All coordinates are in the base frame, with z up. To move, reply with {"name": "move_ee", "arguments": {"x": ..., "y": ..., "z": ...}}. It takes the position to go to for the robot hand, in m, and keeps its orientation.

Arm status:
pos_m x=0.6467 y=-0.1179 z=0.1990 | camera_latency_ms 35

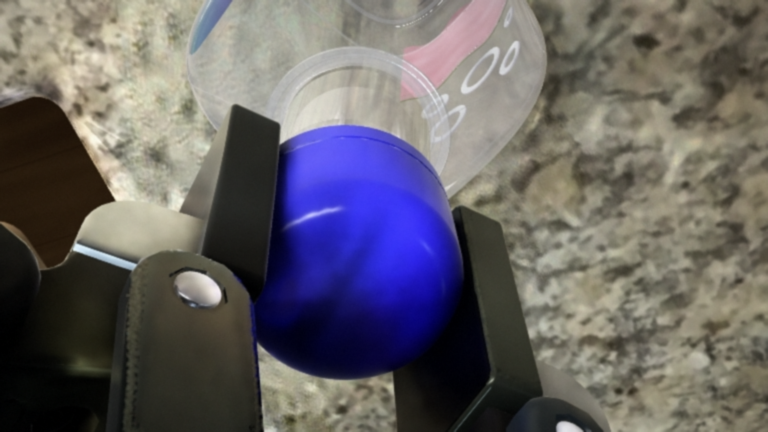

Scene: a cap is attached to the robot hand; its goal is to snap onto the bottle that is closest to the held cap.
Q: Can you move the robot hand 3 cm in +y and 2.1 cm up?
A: {"name": "move_ee", "arguments": {"x": 0.6467, "y": -0.0879, "z": 0.2200}}
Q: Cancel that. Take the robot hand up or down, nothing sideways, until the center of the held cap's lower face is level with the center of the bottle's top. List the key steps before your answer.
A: Now at x=0.6467 y=-0.1179 z=0.1990
Move by x=0.0000 y=0.0000 z=-0.0073
x: 0.6467 + 0.0000 = 0.6467
y: -0.1179 + 0.0000 = -0.1179
z: 0.1990 - 0.0073 = 0.1917
Answer: {"name": "move_ee", "arguments": {"x": 0.6467, "y": -0.1179, "z": 0.1917}}
